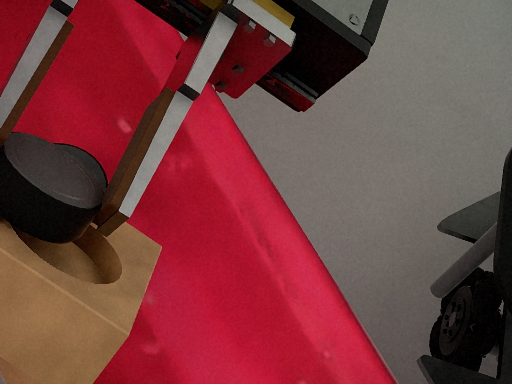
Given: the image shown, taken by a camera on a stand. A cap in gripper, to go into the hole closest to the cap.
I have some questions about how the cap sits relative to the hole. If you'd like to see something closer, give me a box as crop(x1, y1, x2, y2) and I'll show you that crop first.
crop(0, 60, 230, 290)
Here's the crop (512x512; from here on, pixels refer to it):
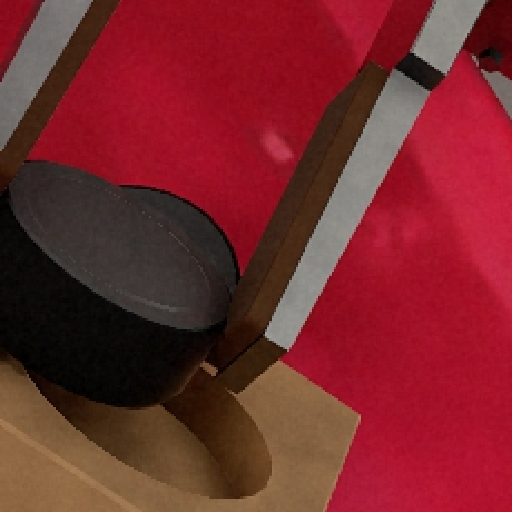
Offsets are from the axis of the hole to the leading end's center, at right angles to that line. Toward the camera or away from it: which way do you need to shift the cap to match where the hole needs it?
Toward
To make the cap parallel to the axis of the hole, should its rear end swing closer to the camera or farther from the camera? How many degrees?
1° farther
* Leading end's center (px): (64, 324)
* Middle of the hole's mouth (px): (146, 398)
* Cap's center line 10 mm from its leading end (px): (105, 265)
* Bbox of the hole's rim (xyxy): [13, 302, 271, 498]
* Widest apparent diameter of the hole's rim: 299 px
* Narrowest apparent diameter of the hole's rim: 125 px
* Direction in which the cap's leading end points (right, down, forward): [-0.59, 0.75, 0.29]
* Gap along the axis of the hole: 1 mm
